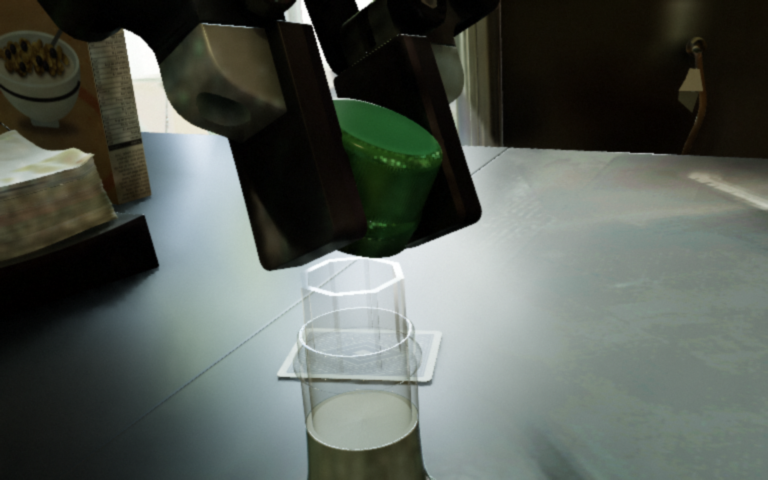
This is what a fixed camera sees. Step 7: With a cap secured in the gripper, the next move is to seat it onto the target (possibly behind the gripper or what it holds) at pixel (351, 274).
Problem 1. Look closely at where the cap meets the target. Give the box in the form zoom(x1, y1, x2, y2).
zoom(180, 50, 490, 360)
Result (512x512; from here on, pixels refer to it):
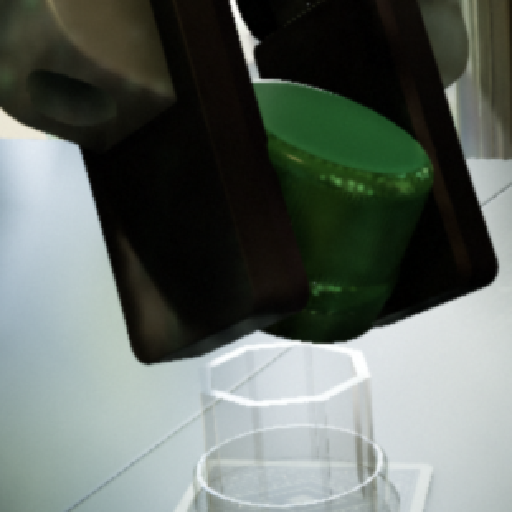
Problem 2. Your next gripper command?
Swing the cap's upper end 22.6° to the left and 11.0° away from the viewer, pivoting on its lower end. Then push it straight on.
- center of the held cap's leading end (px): (271, 281)
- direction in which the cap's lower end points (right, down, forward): [-0.34, 0.83, 0.44]
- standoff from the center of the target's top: 11.0 mm
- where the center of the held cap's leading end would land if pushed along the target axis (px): (279, 371)
